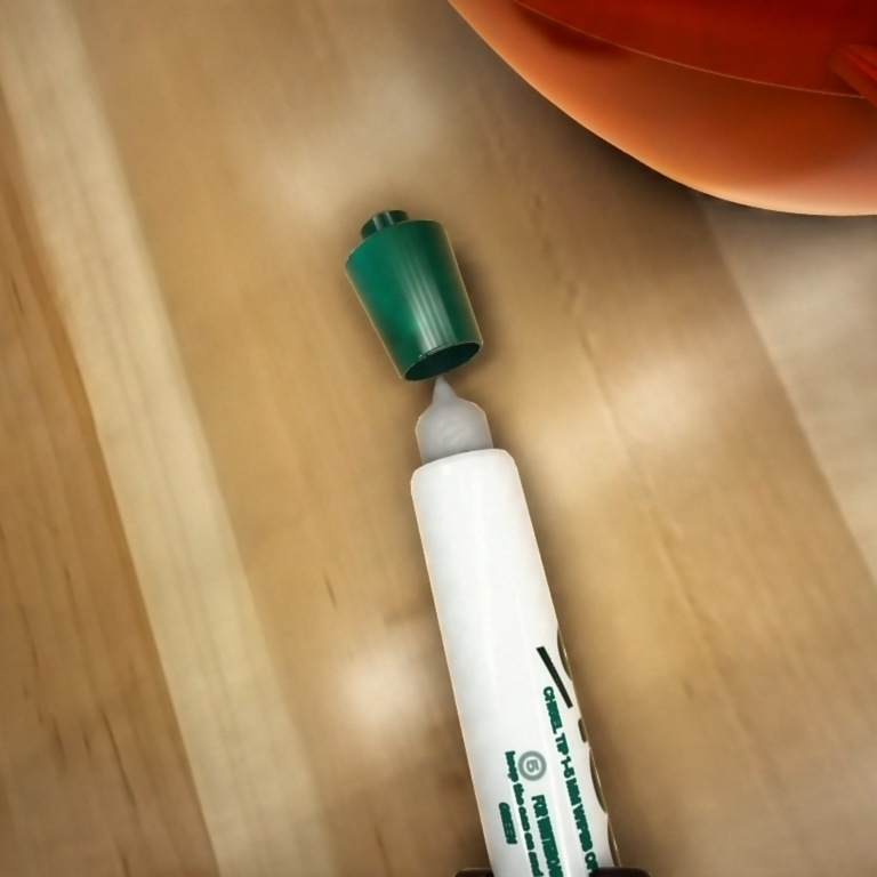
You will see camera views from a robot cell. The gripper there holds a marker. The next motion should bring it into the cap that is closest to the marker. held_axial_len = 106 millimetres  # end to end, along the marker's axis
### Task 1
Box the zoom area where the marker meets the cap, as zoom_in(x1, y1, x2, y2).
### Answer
zoom_in(300, 300, 640, 640)
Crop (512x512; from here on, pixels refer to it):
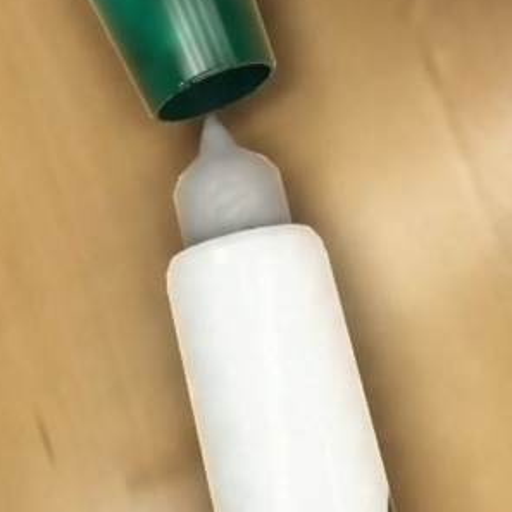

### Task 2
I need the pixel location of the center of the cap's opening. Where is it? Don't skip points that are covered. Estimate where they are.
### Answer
[214, 93]

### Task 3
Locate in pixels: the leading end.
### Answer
[210, 117]

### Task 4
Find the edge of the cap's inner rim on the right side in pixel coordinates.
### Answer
[271, 68]

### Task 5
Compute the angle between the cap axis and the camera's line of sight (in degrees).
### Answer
74.0 deg

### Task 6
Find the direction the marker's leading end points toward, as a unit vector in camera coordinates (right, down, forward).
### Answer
[-0.22, -0.94, 0.24]

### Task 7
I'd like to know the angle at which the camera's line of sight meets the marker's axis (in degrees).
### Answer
71.0 deg

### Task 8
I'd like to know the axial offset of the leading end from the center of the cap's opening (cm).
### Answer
0.30 cm

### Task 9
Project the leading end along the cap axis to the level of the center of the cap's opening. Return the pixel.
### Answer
[200, 93]

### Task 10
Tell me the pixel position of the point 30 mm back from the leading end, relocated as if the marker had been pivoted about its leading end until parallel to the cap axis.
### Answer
[318, 372]

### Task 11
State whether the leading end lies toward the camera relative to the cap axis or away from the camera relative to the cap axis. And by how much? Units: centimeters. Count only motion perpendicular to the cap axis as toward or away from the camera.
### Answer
toward, 0.22 cm

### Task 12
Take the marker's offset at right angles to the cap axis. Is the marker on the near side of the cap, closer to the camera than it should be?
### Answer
Yes

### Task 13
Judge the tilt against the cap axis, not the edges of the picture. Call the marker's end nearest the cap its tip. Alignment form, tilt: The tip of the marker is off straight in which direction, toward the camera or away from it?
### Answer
The tip is off straight by 4.5° away from the camera.

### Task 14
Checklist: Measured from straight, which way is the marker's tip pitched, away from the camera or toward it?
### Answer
The tip is pitched 4.5° away from the camera.

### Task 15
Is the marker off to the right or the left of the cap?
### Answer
It's off to the left.

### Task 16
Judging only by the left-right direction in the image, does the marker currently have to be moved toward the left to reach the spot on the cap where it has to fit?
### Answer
No

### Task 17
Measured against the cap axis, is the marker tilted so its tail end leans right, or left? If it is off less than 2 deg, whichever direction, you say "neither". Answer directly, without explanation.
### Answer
left

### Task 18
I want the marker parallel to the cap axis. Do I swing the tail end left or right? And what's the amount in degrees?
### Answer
right, 9.0 deg

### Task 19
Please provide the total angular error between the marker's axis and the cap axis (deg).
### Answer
10.0 deg
